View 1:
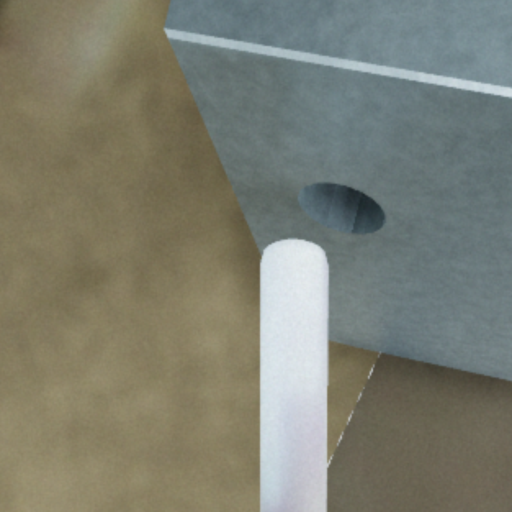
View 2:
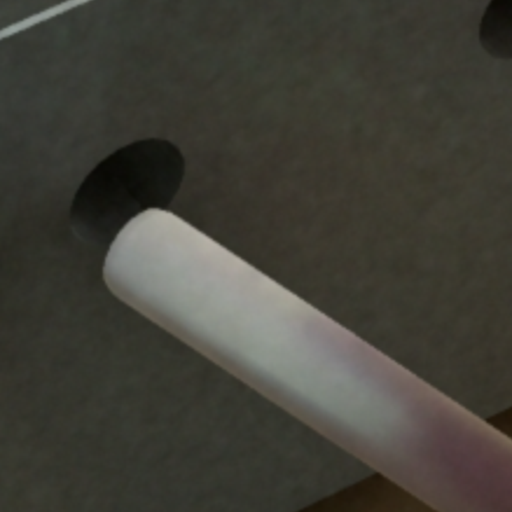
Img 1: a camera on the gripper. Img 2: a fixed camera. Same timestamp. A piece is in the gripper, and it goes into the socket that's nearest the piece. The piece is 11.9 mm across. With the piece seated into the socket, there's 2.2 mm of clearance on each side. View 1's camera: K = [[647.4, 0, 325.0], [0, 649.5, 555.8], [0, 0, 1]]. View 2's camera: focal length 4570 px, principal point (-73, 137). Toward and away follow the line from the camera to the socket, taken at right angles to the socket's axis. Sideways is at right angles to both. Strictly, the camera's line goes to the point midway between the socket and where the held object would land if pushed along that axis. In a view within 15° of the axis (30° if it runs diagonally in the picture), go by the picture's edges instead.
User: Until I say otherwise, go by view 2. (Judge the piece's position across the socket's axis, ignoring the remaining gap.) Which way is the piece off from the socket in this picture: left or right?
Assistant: left
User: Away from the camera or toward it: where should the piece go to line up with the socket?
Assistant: Away from it
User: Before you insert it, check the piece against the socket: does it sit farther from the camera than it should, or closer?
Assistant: Closer
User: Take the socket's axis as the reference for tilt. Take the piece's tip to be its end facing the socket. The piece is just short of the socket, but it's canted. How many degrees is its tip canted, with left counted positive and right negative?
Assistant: +14°
